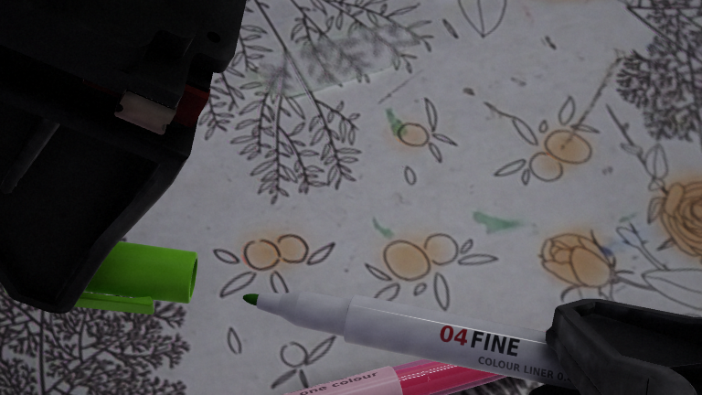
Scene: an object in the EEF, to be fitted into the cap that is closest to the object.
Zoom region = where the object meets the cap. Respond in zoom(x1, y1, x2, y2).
zoom(160, 125, 430, 395)
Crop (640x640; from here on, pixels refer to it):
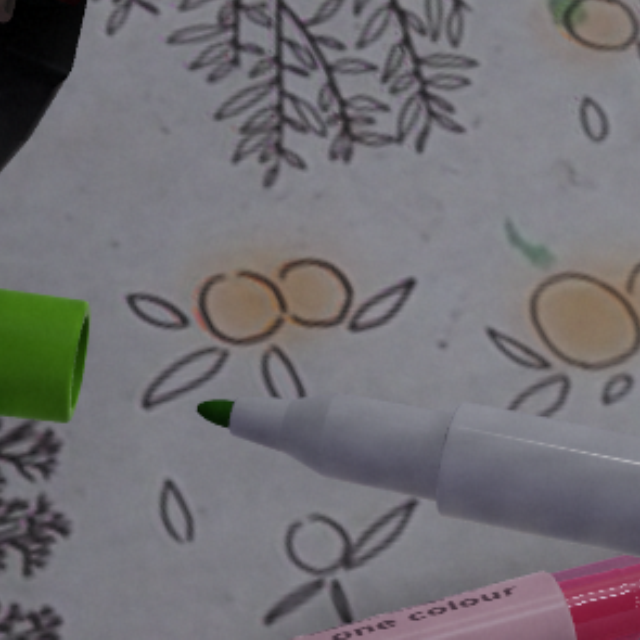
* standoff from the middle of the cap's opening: 11.4 mm
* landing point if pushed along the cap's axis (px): (69, 390)
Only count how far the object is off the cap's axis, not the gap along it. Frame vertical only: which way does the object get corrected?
Toward the top
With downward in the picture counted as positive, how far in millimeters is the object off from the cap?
+2.6 mm
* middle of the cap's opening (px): (78, 362)
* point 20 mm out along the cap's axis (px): (299, 391)
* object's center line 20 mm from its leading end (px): (413, 451)
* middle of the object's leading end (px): (196, 407)
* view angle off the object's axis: 75°
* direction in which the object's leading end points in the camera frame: [-0.96, -0.18, 0.22]
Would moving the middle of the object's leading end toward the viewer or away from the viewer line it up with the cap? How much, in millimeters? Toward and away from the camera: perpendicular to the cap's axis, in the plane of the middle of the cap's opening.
Can't tell exactly from this view: somewhere between 2.0 mm away and 12.0 mm away. A closer look or another angle would help.
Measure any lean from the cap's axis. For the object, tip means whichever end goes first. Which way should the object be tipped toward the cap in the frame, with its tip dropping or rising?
dropping
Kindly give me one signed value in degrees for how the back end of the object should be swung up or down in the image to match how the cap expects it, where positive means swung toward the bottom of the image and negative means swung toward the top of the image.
-4°
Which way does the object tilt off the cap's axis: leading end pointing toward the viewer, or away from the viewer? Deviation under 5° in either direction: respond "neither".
away
